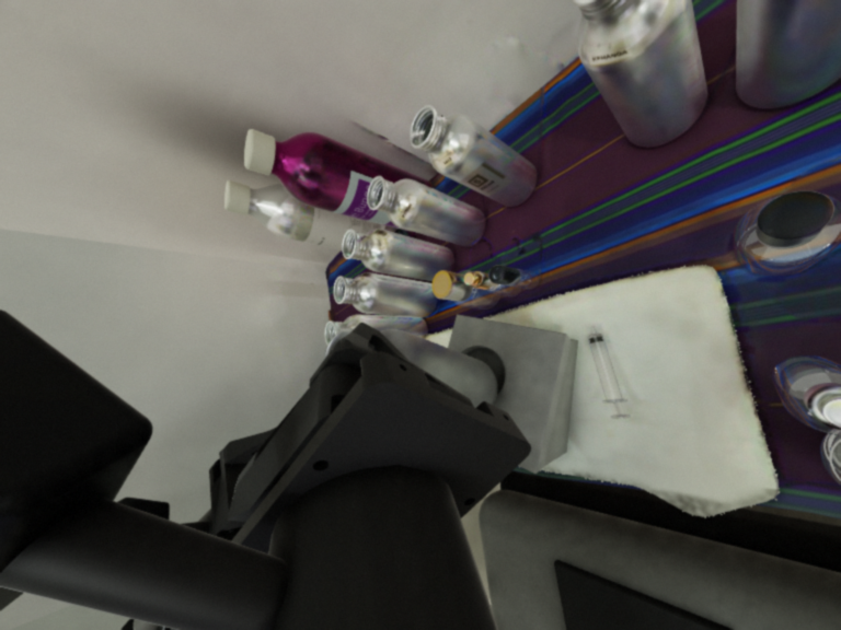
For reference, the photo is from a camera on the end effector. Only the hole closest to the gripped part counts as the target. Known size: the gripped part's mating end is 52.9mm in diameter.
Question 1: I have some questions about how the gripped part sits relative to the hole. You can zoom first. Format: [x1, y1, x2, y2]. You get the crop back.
[420, 320, 570, 470]
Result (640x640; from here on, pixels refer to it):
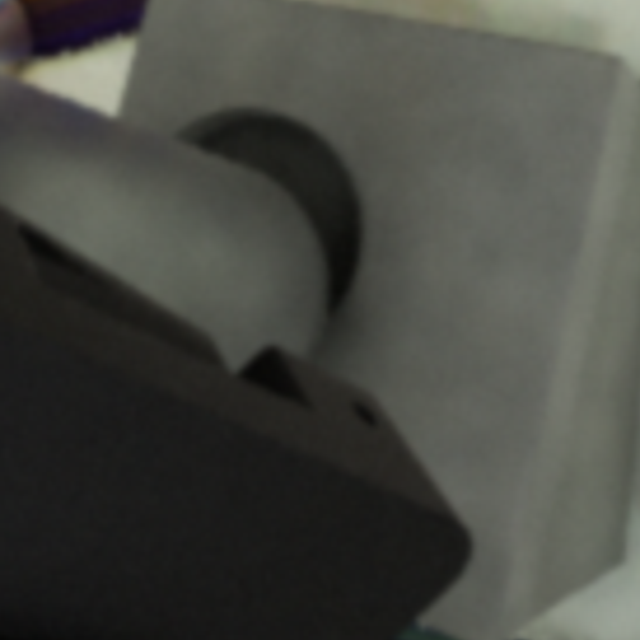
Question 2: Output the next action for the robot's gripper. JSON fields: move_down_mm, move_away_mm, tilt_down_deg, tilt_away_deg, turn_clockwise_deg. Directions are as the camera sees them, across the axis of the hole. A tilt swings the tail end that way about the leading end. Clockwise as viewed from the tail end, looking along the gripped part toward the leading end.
{"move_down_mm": -13.6, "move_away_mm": -1.7, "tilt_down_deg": 2, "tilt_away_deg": -7, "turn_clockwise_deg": 0}
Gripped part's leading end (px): (219, 285)
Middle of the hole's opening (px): (242, 226)
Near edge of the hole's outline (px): (361, 246)
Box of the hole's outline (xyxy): [133, 108, 361, 351]
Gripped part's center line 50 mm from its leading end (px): (90, 258)
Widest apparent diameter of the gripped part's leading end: 244 px
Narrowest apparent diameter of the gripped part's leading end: 211 px
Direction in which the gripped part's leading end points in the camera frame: [0.62, 0.29, 0.73]
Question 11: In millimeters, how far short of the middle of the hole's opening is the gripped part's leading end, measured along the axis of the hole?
Can't tell exactly at this size: probably 0 to 30 mm. A closer look would help.
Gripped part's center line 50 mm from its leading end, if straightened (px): (115, 273)
